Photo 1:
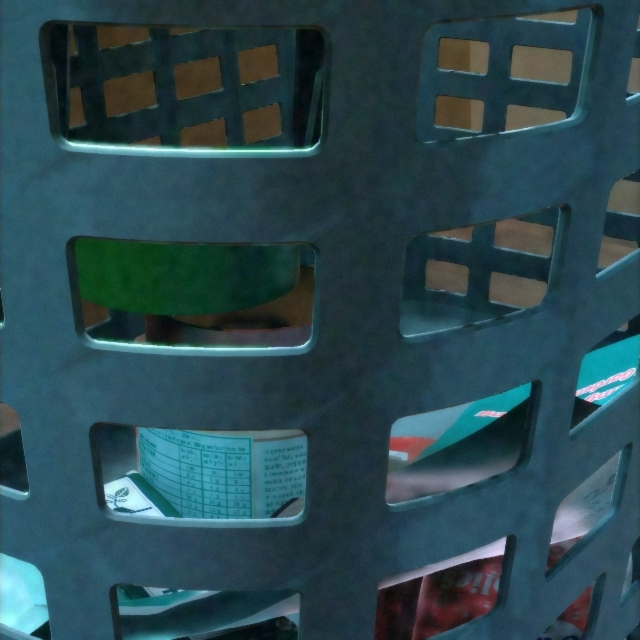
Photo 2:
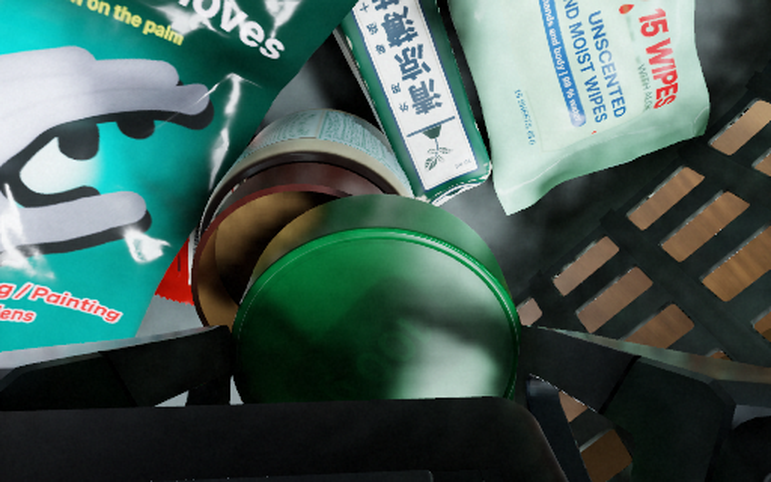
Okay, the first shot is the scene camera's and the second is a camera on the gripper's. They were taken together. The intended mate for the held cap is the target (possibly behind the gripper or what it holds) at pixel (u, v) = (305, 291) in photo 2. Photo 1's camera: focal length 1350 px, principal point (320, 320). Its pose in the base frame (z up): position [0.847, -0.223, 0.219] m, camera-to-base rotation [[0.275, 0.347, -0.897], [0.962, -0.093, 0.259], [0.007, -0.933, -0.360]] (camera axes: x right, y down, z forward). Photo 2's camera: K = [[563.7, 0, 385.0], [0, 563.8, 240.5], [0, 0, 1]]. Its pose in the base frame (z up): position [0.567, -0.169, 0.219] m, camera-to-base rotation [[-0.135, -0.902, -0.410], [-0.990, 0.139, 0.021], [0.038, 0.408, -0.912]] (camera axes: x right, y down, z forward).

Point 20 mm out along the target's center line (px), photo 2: (297, 334)
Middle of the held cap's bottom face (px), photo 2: (377, 317)
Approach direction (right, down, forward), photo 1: [-0.01, 0.93, 0.36]
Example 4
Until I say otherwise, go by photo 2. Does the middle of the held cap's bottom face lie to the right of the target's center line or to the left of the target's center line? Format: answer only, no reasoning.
Right
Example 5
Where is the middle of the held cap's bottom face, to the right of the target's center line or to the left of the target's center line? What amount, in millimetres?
Right, 19.2 mm
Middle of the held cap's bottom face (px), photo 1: (180, 272)
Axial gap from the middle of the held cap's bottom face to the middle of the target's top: 5.5 mm
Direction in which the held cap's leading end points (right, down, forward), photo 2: [-0.01, -0.40, 0.92]
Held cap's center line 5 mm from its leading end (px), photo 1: (180, 255)
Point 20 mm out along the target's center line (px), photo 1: (248, 225)
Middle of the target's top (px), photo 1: (249, 293)
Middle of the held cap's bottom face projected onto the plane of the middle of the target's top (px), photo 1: (181, 290)
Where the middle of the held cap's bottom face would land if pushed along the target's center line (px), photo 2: (377, 306)
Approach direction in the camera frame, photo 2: [-0.04, -0.41, 0.91]
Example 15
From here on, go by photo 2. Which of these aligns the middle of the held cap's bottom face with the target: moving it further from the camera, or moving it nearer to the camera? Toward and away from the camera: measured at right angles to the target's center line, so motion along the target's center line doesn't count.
Nearer
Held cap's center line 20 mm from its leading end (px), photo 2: (377, 363)
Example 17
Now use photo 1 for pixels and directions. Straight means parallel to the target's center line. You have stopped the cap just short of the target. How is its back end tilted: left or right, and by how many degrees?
Right, 2°
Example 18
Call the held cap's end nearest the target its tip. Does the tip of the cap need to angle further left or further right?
Further right
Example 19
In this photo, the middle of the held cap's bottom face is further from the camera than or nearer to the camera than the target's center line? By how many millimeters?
Further, 3.8 mm
